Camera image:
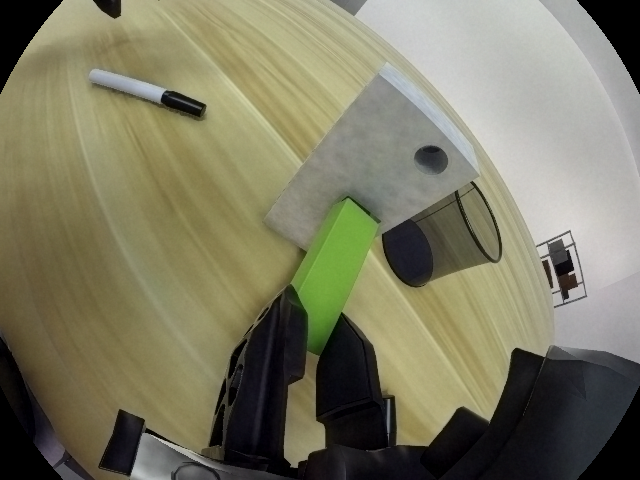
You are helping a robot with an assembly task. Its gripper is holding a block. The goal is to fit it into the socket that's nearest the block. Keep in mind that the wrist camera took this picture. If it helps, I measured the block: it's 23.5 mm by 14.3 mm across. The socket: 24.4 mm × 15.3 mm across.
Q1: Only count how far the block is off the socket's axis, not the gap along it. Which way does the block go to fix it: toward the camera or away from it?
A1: Away from the camera, 5 mm.

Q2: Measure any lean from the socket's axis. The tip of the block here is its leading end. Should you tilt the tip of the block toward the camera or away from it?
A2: away

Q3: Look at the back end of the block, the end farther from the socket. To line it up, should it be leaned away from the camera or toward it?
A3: Toward it

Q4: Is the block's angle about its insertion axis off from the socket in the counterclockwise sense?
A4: No.

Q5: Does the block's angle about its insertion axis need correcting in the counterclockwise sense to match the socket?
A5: Yes.

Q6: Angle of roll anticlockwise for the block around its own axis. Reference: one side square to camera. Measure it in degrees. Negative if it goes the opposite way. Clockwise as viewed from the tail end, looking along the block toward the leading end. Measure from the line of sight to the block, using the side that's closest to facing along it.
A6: -27

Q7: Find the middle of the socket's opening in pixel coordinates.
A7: (357, 214)

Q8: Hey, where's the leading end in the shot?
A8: (356, 214)

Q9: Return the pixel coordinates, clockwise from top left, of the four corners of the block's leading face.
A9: (333, 204), (348, 196), (379, 224), (362, 230)

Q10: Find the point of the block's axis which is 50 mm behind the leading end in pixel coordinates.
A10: (315, 298)

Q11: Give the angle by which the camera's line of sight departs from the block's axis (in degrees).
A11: 57°

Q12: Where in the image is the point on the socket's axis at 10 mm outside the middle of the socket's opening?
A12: (352, 227)

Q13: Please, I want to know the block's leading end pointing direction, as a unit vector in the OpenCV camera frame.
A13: [0.43, -0.81, 0.40]

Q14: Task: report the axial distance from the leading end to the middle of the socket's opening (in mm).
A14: 4 mm

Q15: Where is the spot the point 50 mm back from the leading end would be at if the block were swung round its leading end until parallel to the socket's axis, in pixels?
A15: (326, 297)

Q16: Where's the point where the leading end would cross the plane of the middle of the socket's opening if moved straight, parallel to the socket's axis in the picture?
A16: (358, 209)

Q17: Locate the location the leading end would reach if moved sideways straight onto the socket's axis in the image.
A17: (355, 220)
